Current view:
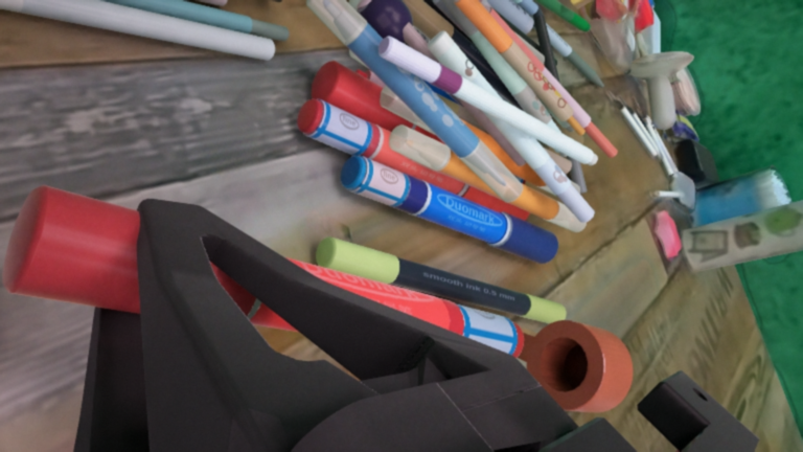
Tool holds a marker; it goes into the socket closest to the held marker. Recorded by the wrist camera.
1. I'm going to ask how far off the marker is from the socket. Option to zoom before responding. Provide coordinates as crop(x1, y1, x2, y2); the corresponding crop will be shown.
crop(400, 252, 600, 452)
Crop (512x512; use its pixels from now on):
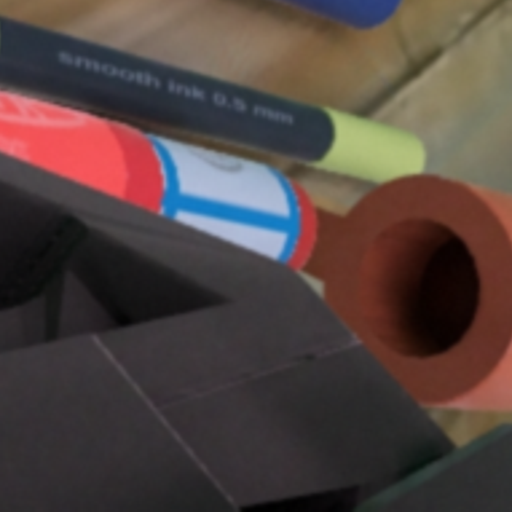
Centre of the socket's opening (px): x=417, y=287
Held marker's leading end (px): x=277, y=229
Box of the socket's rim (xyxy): [358, 218, 479, 358]
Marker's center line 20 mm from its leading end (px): x=180, y=208
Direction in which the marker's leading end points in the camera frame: [0.71, 0.25, 0.65]
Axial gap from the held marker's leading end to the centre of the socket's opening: 36.0 mm
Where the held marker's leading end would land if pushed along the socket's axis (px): x=421, y=256
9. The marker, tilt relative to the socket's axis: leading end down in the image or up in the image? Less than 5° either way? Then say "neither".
neither
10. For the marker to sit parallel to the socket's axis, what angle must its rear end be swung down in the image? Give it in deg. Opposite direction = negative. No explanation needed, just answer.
1
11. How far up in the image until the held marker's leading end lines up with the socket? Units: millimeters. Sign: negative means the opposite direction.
-4.4
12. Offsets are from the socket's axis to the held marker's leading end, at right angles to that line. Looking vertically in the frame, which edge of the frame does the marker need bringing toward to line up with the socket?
The bottom edge
